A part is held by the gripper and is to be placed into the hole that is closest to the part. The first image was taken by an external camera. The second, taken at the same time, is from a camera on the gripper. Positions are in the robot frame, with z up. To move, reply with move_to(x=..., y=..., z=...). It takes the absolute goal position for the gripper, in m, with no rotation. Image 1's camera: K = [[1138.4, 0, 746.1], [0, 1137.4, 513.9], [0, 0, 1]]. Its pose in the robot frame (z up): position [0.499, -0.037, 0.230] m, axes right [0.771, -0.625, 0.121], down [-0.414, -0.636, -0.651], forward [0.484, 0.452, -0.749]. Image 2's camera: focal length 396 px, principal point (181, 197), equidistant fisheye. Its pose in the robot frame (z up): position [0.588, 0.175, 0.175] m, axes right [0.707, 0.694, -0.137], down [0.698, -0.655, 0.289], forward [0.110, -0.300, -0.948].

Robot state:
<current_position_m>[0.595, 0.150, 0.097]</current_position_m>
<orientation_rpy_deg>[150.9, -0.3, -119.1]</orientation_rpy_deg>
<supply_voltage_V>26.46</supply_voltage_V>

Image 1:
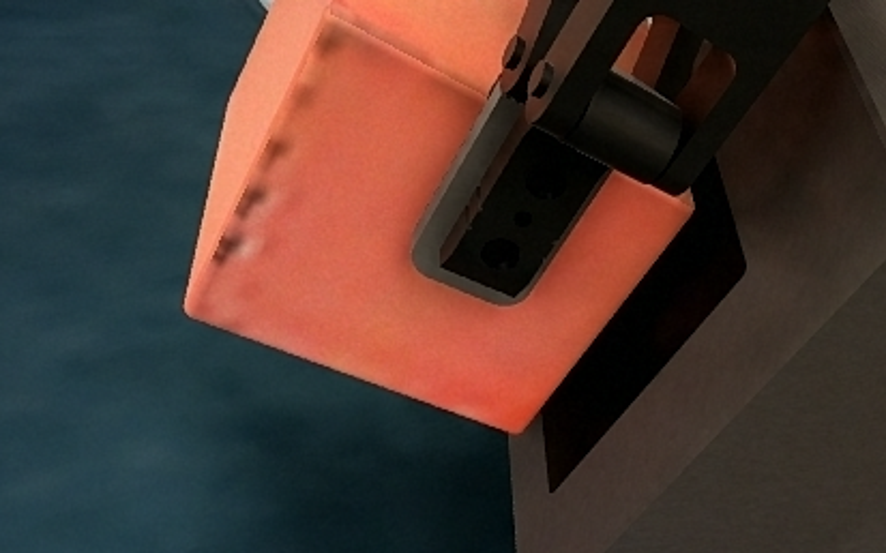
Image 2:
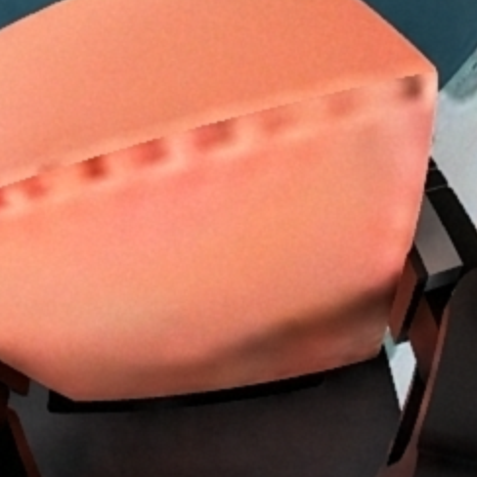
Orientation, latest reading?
[150.9, -0.3, -119.1]

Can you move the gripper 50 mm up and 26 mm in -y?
move_to(x=0.595, y=0.124, z=0.147)

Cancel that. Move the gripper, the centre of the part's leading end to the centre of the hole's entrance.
move_to(x=0.594, y=0.136, z=0.094)
